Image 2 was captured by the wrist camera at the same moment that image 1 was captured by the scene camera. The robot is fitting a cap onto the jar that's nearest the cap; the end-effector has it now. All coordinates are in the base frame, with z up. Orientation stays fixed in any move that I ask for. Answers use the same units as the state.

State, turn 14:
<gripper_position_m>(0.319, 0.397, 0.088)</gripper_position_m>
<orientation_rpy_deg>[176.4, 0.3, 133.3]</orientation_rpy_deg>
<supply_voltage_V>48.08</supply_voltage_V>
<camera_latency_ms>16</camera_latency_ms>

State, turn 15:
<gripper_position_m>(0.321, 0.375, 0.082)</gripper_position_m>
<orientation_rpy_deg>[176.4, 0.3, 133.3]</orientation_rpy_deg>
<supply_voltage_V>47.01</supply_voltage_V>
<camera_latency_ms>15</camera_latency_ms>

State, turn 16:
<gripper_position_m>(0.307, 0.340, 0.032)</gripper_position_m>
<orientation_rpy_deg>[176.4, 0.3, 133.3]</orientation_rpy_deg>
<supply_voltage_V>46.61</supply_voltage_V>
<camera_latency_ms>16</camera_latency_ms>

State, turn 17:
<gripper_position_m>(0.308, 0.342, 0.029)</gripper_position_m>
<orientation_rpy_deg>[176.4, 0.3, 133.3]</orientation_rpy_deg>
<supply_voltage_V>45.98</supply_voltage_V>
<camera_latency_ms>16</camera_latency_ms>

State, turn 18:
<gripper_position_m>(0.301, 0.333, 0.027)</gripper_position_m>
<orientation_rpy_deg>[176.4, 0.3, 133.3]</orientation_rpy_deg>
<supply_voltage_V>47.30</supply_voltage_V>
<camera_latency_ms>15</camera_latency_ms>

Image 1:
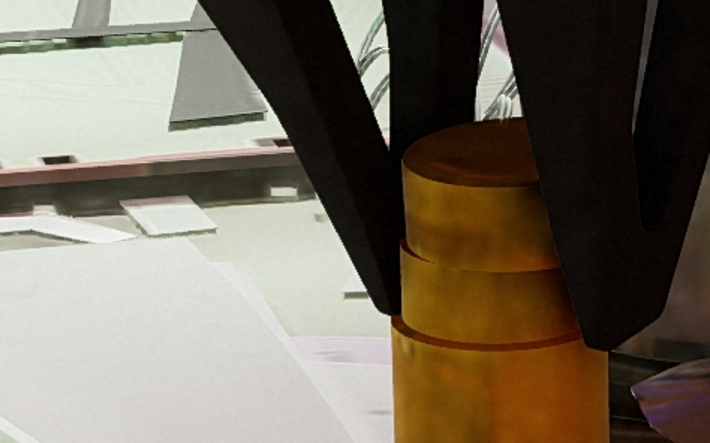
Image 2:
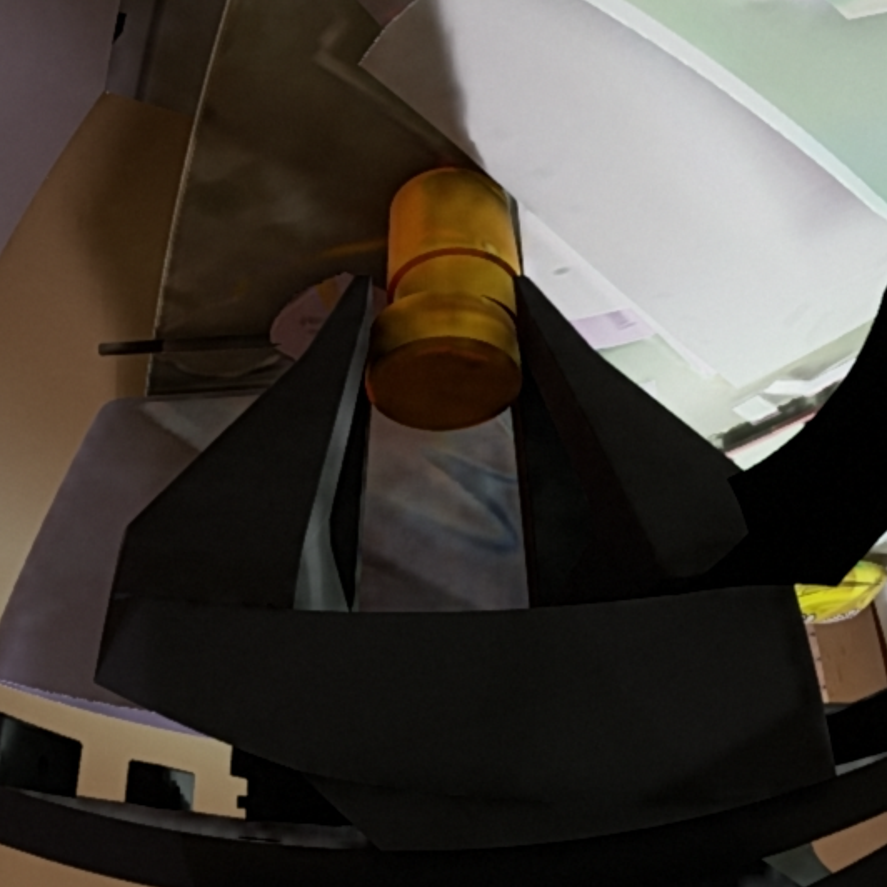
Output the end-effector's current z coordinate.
0.027
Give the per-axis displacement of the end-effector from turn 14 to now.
(-0.018, -0.064, -0.061)
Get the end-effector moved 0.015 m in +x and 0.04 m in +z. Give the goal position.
(0.316, 0.333, 0.067)
